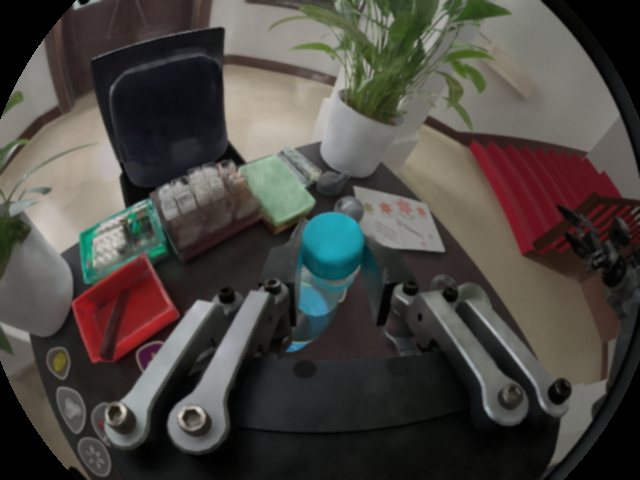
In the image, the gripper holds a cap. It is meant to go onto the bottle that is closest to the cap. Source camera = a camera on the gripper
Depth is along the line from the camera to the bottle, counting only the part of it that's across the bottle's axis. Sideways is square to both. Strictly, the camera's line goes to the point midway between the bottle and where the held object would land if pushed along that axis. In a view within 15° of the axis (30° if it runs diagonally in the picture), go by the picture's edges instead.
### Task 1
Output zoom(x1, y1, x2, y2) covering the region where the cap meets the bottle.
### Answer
zoom(280, 170, 420, 310)
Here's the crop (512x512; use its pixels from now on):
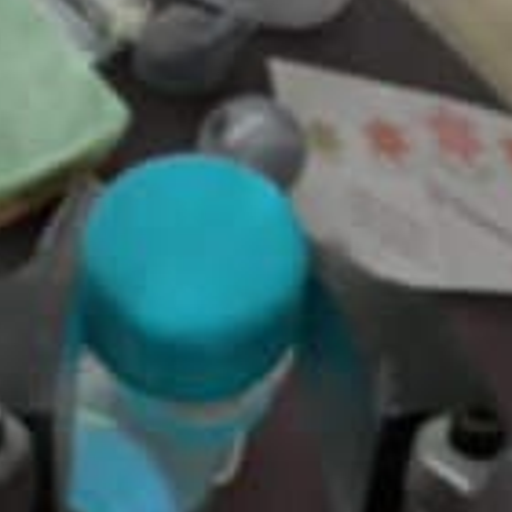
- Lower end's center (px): [188, 303]
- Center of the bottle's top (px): [227, 322]
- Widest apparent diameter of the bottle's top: 153 px
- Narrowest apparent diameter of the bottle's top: 126 px
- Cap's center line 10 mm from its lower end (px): [193, 268]
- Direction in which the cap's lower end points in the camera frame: [-0.02, 0.52, 0.85]
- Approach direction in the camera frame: [-0.27, 0.51, 0.82]
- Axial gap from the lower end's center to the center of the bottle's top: 8 mm
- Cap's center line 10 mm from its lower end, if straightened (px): [211, 269]
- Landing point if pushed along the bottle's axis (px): [171, 328]

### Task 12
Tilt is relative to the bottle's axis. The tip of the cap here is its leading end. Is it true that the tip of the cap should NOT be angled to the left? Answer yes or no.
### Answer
no

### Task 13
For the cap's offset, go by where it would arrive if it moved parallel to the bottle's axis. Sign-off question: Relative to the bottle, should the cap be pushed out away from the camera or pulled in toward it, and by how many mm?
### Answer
Out away from the camera, 7 mm

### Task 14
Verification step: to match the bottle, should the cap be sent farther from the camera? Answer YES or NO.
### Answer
YES

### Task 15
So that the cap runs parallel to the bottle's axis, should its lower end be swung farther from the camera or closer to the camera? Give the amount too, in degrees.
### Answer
8° closer

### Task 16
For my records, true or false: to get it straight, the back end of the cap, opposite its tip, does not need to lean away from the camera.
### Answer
False
